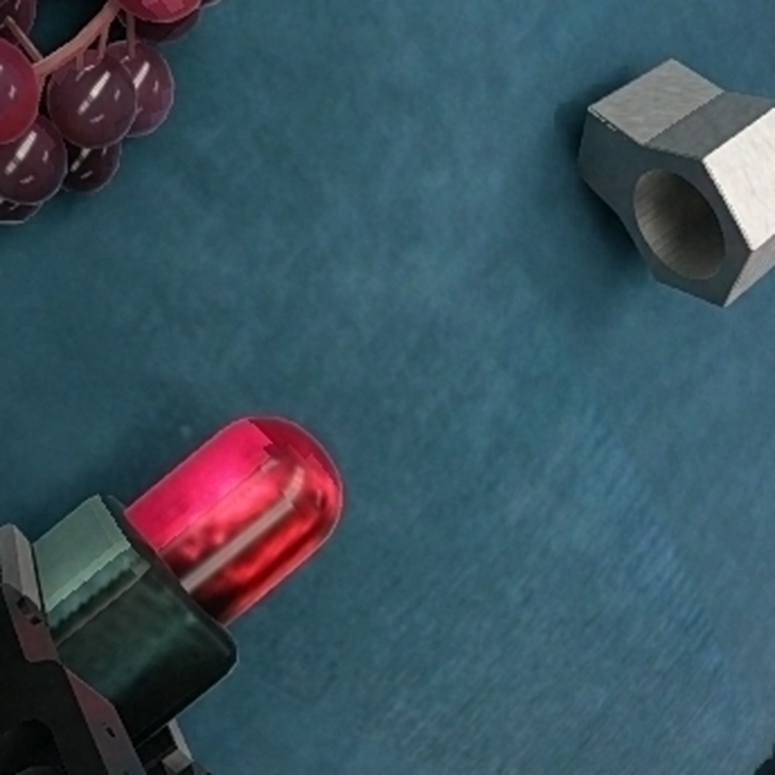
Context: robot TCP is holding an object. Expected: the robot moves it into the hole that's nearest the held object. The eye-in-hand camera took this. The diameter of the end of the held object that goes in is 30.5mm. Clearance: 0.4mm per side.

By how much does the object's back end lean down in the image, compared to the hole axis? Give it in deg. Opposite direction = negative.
+8.0

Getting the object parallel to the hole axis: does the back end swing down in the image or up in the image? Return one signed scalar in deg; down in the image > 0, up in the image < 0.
-8.0

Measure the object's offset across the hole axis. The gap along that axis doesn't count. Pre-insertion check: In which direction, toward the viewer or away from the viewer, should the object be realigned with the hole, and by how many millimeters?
Away from the viewer, 8.2 mm

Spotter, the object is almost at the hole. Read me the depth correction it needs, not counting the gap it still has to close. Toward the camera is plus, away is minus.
-8.2 mm
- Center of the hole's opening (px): (677, 225)
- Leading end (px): (318, 447)
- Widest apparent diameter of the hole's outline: 122 px
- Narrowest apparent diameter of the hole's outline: 73 px
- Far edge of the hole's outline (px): (649, 245)
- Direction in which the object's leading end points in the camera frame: [0.76, -0.63, 0.16]
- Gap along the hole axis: 0.1111 m
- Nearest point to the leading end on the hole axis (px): (325, 470)
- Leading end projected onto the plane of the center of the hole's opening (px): (682, 198)
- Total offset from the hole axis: 0.0095 m
